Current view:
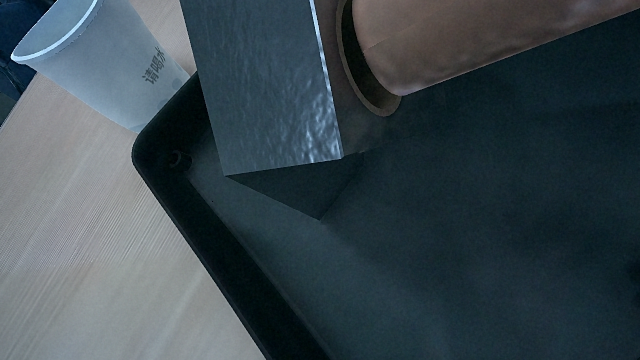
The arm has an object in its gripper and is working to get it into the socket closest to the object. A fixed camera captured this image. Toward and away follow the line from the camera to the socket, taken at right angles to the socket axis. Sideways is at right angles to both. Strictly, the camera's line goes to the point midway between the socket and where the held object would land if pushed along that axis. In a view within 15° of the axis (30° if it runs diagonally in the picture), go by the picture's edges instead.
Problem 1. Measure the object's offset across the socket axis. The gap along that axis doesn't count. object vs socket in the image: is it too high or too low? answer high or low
high
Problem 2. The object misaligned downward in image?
No
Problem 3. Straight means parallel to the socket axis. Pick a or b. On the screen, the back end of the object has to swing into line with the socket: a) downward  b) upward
a
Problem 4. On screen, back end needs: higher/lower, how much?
Lower, 4.7°
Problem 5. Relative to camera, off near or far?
Near
